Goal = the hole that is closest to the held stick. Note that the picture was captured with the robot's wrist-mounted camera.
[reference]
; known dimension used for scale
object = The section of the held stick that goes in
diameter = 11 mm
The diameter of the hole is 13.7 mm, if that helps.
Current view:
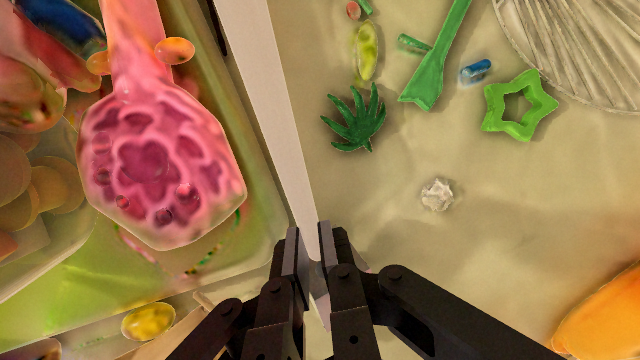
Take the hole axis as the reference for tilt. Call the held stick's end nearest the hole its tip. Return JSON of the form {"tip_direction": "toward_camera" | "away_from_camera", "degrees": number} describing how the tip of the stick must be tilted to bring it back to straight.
{"tip_direction": "away_from_camera", "degrees": 12}
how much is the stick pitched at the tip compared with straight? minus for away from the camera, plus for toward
+12°
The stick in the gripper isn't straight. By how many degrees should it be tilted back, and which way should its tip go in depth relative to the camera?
12°, tip away from the camera
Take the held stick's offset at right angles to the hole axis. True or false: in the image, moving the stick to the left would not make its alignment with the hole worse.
False
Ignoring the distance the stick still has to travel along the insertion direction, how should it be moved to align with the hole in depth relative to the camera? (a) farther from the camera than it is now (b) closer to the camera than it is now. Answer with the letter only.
a
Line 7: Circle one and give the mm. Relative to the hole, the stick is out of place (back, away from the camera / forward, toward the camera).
Forward, toward the camera, 2 mm
